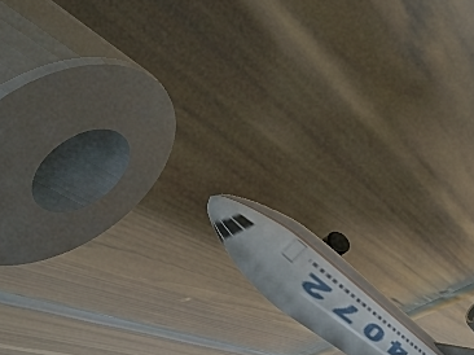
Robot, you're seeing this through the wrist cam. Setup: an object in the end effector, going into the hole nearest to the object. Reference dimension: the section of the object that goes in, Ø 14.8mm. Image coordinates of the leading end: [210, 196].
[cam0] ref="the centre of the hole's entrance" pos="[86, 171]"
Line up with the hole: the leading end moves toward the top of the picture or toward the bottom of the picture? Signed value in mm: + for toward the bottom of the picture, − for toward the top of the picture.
6.9
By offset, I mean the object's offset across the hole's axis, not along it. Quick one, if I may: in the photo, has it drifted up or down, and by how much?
Up, 6.9 mm
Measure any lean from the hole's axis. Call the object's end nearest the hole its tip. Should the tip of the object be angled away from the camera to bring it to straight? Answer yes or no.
yes
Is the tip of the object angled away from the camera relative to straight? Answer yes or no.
no
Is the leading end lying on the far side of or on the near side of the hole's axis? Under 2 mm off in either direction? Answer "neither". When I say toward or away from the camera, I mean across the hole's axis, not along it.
Near side
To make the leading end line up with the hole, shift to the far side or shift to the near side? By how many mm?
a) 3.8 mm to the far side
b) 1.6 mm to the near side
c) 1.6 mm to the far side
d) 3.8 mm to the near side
a
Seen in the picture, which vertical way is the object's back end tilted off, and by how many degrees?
Down, 9°
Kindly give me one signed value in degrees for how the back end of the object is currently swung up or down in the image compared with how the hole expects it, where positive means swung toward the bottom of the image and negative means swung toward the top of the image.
+9°
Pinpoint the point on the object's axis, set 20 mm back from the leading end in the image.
[310, 277]
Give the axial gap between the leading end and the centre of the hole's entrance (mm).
14.0 mm
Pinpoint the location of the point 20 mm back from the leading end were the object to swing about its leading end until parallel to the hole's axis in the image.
[321, 265]
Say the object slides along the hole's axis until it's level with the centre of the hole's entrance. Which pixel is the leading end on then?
[103, 129]
